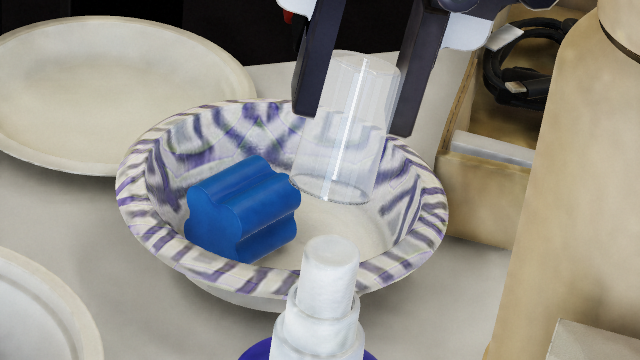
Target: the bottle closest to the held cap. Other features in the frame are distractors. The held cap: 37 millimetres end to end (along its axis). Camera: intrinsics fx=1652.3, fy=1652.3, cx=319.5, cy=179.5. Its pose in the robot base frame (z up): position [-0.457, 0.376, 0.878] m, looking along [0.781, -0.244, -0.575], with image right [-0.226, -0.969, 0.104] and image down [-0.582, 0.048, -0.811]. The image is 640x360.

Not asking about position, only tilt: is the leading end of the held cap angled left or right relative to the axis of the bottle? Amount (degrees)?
left, 7 deg
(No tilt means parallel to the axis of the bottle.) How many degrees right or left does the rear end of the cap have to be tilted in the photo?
7° left.
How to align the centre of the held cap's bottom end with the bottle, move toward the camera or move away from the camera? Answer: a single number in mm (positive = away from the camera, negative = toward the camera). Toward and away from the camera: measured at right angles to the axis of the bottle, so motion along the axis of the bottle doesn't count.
+3.6
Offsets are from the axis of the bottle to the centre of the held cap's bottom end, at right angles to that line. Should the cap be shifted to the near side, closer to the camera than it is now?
No
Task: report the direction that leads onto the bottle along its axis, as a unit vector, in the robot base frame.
[0.00, 0.00, -1.00]
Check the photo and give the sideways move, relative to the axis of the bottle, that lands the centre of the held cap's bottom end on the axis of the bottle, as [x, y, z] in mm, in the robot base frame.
[2.5, -4.1, 0.0]
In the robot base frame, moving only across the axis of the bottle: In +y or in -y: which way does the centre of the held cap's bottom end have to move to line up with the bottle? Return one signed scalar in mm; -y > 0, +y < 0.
+4.1
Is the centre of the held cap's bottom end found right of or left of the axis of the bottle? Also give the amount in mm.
left, 3.1 mm
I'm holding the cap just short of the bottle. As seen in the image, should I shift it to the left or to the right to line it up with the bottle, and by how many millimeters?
To the right, 3.1 mm
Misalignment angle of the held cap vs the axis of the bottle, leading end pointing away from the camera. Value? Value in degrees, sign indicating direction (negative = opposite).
-19
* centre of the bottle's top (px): [332, 250]
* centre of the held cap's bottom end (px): [329, 189]
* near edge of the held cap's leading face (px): [329, 201]
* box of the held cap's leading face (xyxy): [288, 174, 370, 205]
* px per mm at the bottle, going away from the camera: 2.2
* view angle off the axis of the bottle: 53 deg
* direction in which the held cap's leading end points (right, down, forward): [-0.25, 0.93, 0.27]
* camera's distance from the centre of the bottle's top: 46.8 cm
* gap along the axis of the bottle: 23.3 mm
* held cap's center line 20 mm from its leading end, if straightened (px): [337, 128]
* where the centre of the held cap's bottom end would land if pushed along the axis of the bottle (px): [320, 256]
